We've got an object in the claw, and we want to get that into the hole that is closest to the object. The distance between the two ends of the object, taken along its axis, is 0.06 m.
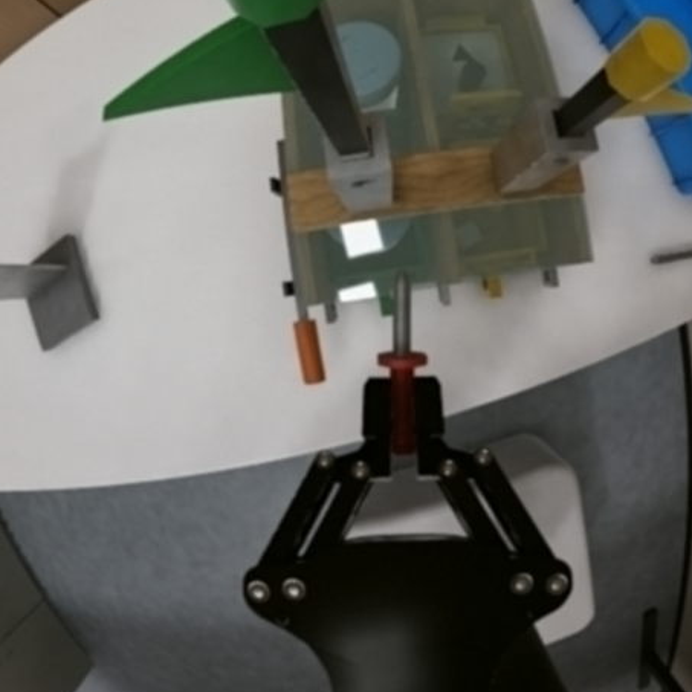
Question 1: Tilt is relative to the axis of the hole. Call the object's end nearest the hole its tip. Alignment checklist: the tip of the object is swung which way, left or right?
right

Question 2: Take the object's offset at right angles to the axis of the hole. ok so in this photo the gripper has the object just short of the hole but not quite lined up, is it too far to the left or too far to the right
too far to the right
